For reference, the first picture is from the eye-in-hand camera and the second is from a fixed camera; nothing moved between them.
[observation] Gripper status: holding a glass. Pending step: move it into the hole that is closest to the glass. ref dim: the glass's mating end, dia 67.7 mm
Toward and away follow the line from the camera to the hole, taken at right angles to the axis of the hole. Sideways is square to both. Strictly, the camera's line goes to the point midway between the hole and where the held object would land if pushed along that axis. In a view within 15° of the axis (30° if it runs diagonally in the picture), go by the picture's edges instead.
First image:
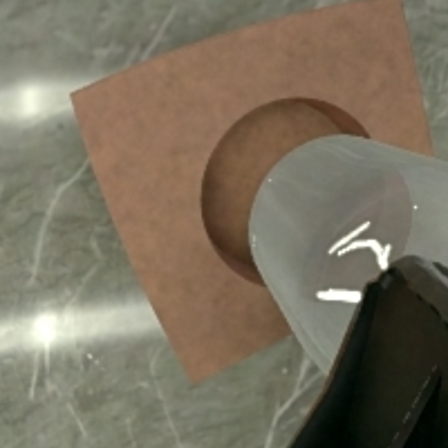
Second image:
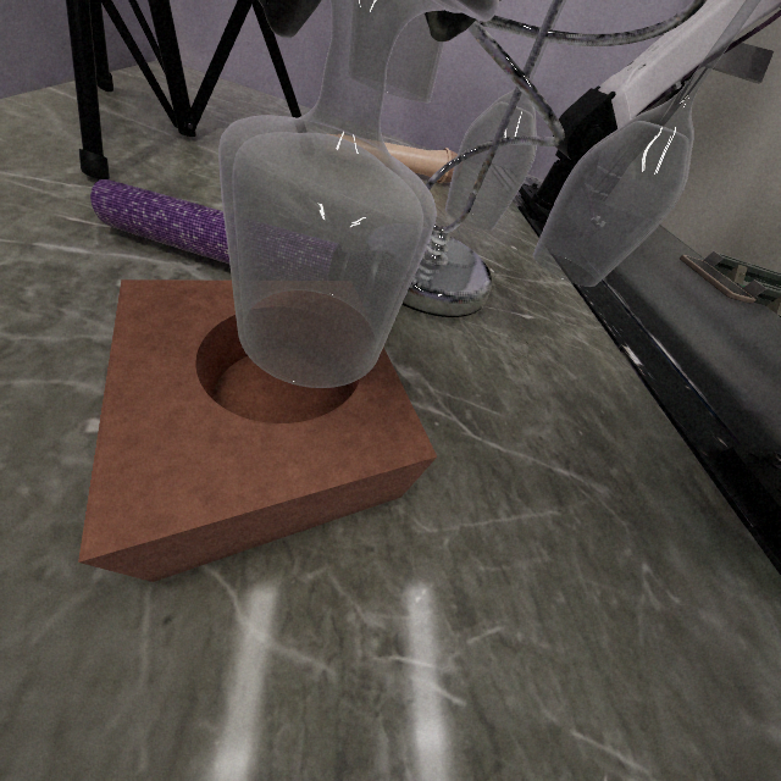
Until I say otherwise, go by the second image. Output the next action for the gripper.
Swing the glass's rear end 3° left, pivoting on its leading end. Shift the glass 12.8 mm left and 13.6 mm toward the camera. Then slide it straight in.

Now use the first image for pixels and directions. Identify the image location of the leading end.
[337, 224]

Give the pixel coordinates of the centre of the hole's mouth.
[296, 195]

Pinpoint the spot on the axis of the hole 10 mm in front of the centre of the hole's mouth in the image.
[304, 199]

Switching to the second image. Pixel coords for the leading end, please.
[314, 333]

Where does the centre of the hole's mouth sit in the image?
[286, 356]

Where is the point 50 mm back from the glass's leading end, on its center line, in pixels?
[330, 234]

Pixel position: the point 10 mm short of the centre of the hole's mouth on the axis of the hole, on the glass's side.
[285, 341]

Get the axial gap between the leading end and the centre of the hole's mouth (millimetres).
3.6 mm

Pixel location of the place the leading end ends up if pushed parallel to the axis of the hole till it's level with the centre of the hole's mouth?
[314, 338]

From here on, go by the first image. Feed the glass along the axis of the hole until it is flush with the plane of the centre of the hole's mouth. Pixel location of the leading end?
[333, 223]
